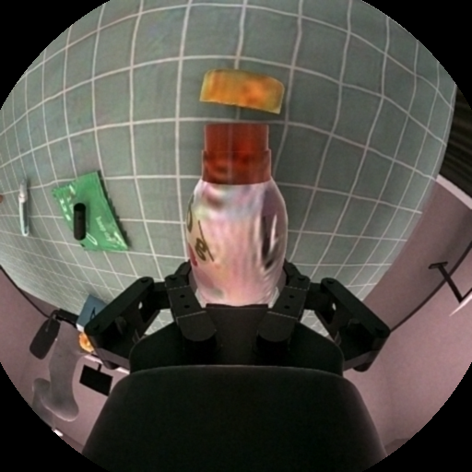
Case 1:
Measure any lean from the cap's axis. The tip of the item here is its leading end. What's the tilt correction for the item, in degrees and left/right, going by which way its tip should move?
10° right
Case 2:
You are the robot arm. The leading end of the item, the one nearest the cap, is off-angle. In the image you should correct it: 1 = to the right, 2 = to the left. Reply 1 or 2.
1
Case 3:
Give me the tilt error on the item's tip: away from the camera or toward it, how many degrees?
Away from the camera, 8°
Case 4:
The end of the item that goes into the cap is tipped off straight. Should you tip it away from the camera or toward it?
toward
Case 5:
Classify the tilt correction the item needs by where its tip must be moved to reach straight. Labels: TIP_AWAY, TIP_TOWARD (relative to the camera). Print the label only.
TIP_TOWARD
